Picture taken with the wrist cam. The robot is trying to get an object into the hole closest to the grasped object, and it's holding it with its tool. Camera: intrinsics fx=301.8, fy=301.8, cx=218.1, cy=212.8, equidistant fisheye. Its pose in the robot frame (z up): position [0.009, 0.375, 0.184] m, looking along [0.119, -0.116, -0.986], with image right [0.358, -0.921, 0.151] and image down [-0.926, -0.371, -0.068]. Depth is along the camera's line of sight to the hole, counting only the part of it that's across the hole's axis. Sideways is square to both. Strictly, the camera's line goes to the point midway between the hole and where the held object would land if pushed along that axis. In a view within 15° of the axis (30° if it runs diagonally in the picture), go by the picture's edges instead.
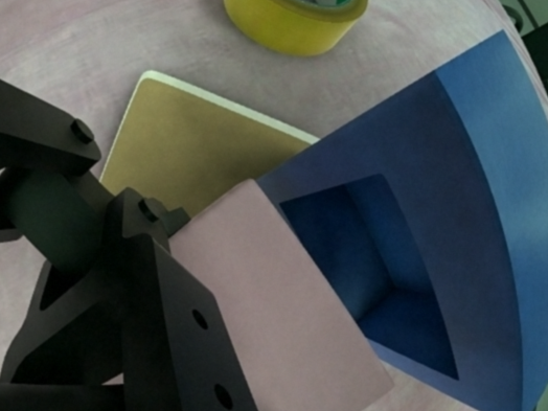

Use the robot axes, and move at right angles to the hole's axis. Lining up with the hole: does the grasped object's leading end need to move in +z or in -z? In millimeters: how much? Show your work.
Move down in the image ≈ 16.2 mm, along [-0.54, -0.73, 0.42]
Move away from the camera ≈ 5.8 mm, along [-0.25, -0.33, -0.91]
z: 16.2 × 0.42 + 5.8 × -0.91 = 1.5 mm
Answer: +z, 1.5 mm
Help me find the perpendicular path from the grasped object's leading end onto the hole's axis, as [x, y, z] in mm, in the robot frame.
[-10.1, -13.8, 1.4]
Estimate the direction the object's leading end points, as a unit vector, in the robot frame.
[0.84, -0.50, 0.22]
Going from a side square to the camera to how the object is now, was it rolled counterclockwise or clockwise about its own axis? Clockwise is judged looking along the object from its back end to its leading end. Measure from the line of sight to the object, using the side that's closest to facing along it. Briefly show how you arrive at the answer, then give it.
Across its leading end, its midline runs from (242,181) to (354,336)
Square to the camera, that would run from (244,187) to (365,348)
So it's rolled about 21° clockwise
Answer: Clockwise
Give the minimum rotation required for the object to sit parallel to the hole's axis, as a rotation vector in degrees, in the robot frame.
[8, 10, -5]
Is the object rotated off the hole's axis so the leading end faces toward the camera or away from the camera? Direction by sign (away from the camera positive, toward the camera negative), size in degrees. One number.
-14
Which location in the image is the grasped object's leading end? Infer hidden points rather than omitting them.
(305,267)
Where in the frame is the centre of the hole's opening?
(362,281)
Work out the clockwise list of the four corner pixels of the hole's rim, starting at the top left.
(277,202), (382,172), (459,381), (349,329)
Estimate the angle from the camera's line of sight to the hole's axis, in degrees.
66°
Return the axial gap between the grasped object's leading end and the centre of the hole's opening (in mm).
15.1 mm
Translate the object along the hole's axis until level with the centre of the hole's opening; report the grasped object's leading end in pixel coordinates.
(339,241)
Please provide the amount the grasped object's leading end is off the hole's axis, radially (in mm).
17.2 mm
